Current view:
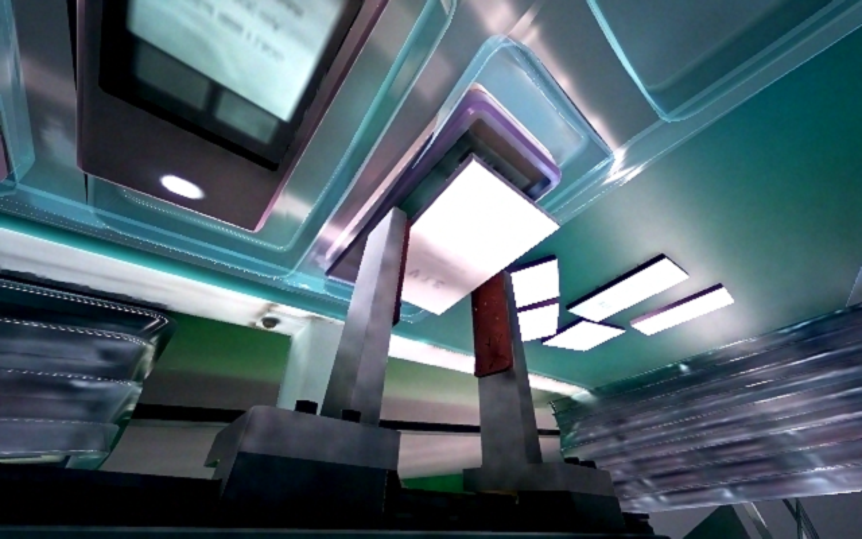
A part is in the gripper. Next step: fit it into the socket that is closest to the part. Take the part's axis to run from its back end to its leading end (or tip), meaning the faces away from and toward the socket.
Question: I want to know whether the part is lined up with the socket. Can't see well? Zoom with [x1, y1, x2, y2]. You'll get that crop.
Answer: [290, 10, 670, 390]
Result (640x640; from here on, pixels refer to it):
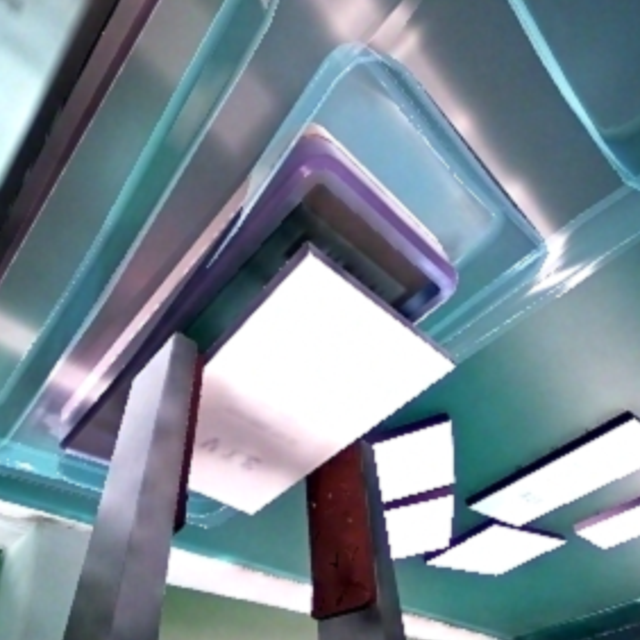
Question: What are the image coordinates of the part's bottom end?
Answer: (272,402)
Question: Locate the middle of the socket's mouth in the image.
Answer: (277,343)
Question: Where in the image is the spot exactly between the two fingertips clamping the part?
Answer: (261,417)
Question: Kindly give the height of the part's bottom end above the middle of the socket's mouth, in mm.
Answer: 17.1 mm
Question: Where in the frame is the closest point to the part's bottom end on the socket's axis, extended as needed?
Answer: (289,395)
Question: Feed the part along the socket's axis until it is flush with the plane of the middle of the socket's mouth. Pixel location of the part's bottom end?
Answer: (261,350)
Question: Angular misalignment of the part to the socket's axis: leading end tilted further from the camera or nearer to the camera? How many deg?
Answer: Further, 6°
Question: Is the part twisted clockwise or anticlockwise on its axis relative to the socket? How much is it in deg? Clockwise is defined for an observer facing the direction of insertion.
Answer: Anticlockwise, 2°
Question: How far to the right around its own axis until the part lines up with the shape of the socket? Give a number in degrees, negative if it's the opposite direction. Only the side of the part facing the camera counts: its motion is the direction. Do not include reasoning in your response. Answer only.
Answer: 2
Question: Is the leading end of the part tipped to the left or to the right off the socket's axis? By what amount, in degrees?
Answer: Right, 4°
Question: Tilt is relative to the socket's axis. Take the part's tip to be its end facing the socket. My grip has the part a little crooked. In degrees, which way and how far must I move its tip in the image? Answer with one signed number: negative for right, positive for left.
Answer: 4°
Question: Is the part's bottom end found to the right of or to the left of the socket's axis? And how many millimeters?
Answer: Left, 4.3 mm
